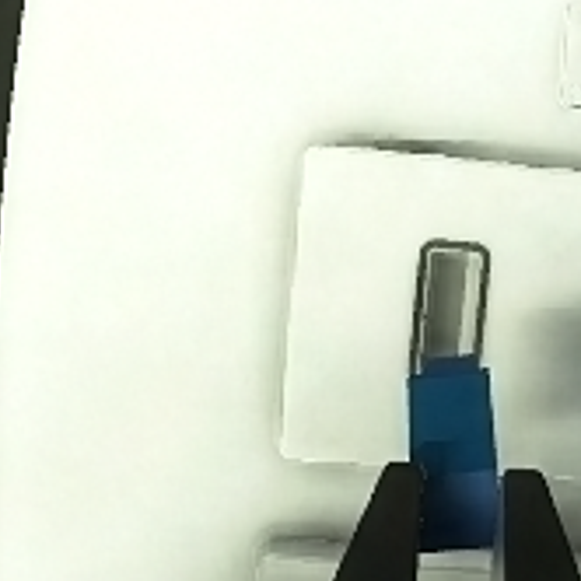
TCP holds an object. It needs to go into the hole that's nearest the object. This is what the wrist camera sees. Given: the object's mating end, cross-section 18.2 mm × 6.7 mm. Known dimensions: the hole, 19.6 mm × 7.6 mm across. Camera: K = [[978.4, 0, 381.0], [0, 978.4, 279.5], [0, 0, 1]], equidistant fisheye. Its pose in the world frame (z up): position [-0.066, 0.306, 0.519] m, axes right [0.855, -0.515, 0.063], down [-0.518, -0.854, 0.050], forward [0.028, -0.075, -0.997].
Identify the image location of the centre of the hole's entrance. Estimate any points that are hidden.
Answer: (449, 315)
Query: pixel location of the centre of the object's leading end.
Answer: (456, 420)
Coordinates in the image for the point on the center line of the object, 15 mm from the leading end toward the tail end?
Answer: (456, 469)
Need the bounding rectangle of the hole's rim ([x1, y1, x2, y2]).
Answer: [419, 250, 479, 378]
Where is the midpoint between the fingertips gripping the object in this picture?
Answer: (452, 481)
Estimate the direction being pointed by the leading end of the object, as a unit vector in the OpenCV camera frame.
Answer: [0.07, -0.25, 0.96]
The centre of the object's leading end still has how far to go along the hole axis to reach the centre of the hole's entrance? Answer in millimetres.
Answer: Hard to tell when looking along the axis: probably 17 to 33 mm. A side view would settle it.
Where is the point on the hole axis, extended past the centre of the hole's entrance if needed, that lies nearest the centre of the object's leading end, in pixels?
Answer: (474, 331)
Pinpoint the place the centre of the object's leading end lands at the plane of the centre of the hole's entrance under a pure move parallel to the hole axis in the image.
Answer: (434, 390)
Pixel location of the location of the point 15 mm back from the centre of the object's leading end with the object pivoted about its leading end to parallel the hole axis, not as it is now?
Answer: (474, 444)
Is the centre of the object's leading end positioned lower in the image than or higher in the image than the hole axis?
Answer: Lower
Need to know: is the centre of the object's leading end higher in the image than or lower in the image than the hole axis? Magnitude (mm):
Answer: 11.8 mm lower
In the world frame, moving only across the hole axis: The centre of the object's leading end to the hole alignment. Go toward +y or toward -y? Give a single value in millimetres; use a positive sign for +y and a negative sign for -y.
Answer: 8.9
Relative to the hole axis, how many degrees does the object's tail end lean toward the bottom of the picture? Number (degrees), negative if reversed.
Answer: 12
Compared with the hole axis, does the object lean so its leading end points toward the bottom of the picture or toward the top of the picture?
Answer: Up
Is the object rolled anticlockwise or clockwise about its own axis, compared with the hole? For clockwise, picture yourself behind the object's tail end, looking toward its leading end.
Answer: Anticlockwise
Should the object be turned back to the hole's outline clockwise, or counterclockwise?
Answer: clockwise
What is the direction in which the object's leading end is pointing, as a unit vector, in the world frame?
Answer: [0.22, 0.11, -0.97]
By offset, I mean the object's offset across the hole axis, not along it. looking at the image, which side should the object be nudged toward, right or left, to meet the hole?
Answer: right
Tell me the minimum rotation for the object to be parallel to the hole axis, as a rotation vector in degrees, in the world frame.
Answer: [-6, 13, 0]
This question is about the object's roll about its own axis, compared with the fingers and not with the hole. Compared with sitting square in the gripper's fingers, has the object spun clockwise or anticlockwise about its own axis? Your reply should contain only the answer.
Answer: Anticlockwise
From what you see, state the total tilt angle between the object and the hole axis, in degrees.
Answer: 14
